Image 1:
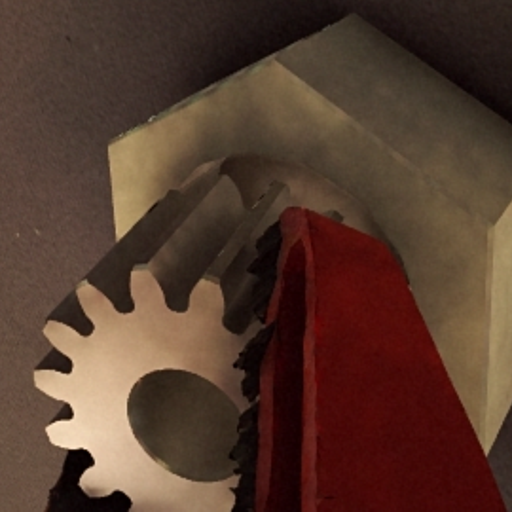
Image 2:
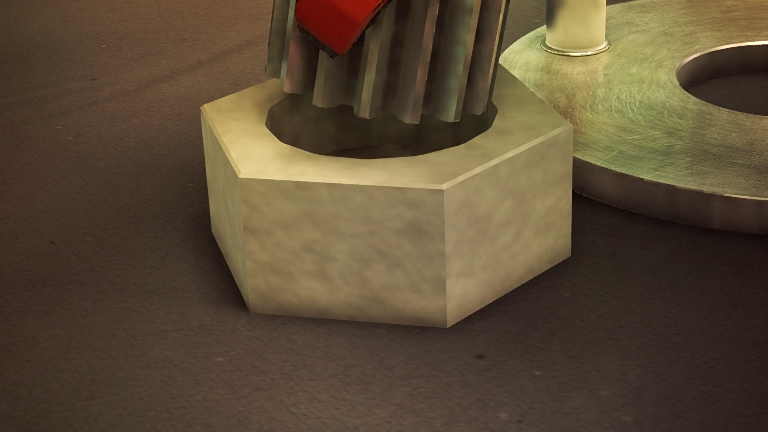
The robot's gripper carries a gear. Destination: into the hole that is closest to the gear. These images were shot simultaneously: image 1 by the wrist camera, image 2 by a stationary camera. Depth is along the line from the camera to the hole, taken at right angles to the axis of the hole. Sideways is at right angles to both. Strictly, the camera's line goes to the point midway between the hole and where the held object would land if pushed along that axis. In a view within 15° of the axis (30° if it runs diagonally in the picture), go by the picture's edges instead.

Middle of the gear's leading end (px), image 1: [256, 309]
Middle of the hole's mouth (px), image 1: [278, 290]
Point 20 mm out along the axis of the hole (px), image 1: [204, 364]
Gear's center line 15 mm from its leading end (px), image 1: [218, 373]
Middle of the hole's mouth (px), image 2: [381, 113]
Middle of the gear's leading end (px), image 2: [378, 84]
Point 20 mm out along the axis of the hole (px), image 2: [376, 10]
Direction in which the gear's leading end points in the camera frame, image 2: [-0.15, 0.91, 0.38]
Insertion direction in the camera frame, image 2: [0.04, 0.90, 0.42]
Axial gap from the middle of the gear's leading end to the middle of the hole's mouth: 6 mm
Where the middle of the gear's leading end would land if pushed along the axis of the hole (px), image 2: [379, 113]
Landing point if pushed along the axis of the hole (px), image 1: [276, 289]
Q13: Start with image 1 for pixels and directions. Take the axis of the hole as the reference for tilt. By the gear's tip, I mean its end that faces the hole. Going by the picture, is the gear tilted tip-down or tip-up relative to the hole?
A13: tip-up
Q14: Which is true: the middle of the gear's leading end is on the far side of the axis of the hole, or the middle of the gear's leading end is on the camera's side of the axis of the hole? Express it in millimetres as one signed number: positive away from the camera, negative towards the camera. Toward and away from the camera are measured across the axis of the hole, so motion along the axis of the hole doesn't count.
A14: 0
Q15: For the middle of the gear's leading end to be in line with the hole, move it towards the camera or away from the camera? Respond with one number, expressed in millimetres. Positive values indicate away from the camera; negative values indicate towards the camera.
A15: 0
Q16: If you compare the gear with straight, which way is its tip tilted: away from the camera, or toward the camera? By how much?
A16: Away from the camera, 7 degrees
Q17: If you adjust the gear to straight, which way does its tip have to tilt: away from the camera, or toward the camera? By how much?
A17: Toward the camera, 7 degrees
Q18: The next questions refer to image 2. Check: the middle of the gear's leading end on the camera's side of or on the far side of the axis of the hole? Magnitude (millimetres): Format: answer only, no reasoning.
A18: 0 mm
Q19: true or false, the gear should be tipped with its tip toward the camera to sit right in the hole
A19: false
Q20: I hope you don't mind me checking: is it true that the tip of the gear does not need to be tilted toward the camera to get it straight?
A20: Yes
